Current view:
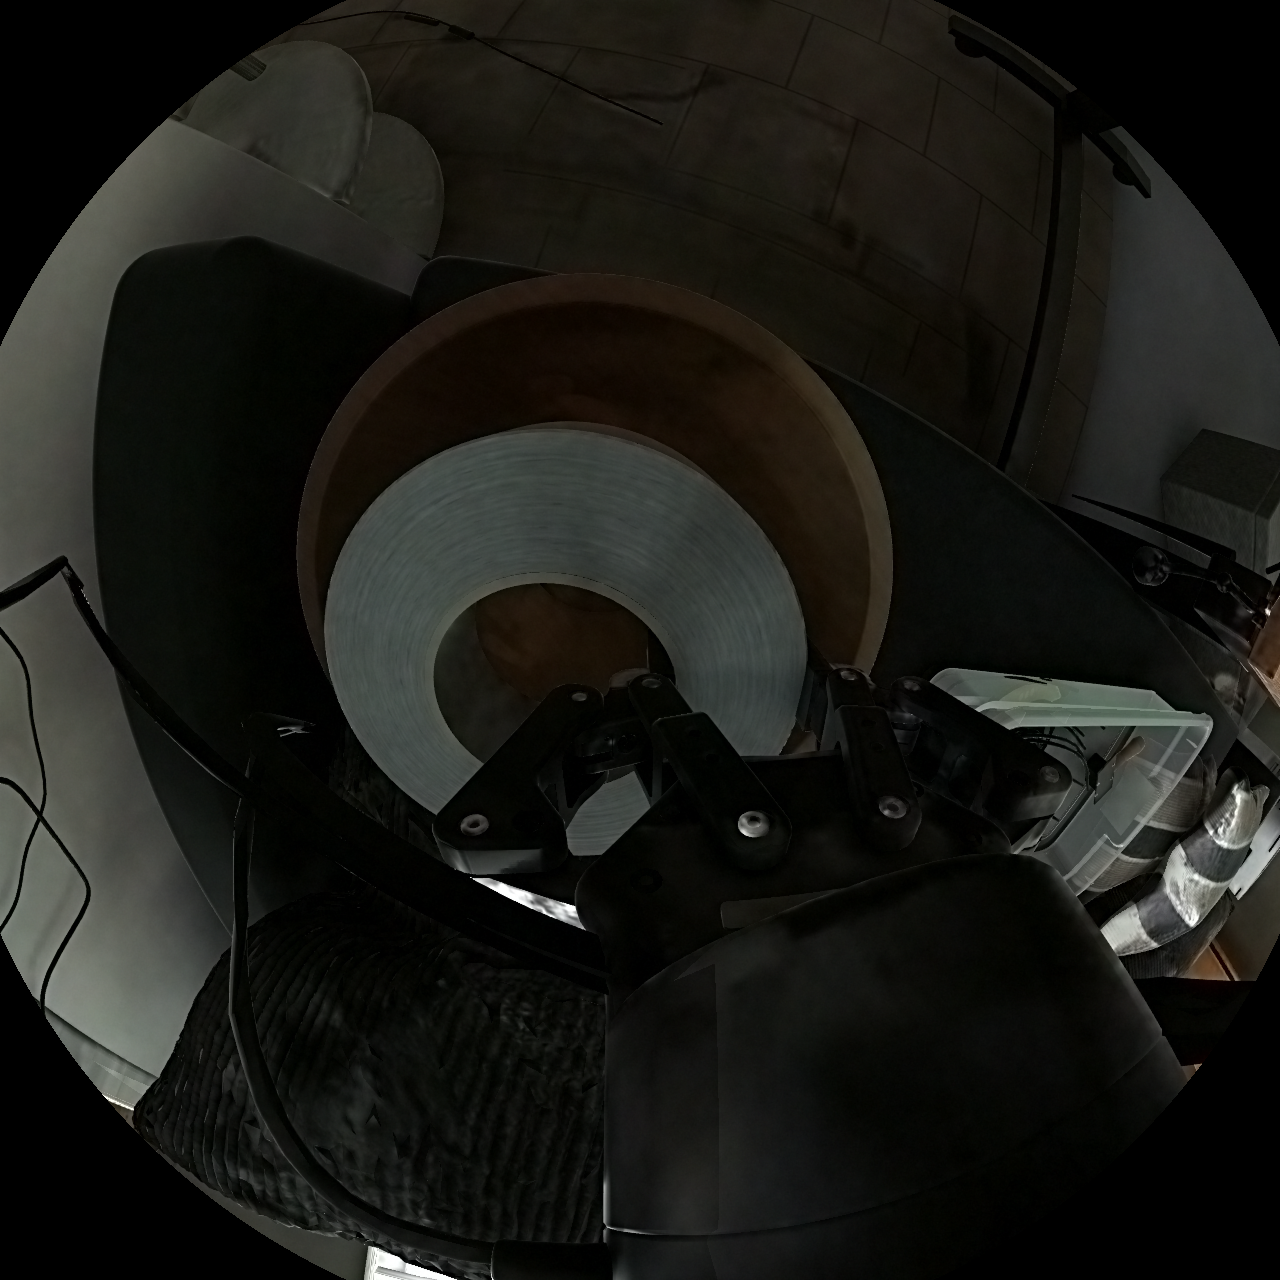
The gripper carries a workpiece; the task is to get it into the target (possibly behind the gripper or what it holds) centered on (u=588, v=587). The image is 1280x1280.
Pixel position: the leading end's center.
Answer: [569, 628]

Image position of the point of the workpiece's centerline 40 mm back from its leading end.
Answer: [555, 685]

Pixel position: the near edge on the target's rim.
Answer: [654, 356]

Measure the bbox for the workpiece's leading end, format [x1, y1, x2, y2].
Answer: [385, 421, 768, 775]

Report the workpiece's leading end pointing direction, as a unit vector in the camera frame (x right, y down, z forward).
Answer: [-0.02, -0.47, 0.88]

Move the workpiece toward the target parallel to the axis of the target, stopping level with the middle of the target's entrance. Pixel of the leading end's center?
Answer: [586, 566]

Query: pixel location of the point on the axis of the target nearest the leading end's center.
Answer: [572, 656]

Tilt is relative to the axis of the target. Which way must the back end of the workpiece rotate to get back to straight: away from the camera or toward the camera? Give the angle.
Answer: Toward the camera, 2°

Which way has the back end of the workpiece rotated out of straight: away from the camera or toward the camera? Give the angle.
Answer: Away from the camera, 2°

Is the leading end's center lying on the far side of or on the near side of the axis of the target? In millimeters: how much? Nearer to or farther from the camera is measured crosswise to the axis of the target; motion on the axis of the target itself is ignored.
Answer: near side, 12 mm

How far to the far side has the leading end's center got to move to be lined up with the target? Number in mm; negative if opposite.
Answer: 12

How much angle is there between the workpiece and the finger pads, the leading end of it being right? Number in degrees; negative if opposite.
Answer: 0

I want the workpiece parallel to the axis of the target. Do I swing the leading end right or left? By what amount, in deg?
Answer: right, 1°
